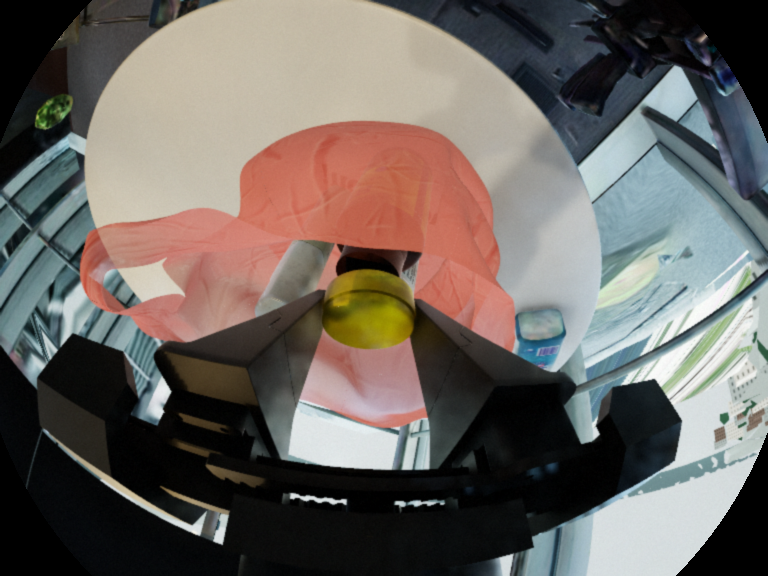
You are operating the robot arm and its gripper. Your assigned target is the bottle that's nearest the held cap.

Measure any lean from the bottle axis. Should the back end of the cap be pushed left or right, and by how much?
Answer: Left, 9°
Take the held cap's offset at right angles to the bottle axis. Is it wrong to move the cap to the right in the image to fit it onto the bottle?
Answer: Yes
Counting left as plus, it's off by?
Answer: -4.0 mm
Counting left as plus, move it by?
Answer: 4.0 mm
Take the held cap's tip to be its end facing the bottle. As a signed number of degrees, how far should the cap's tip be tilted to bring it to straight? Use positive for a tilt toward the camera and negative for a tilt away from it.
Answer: +2°
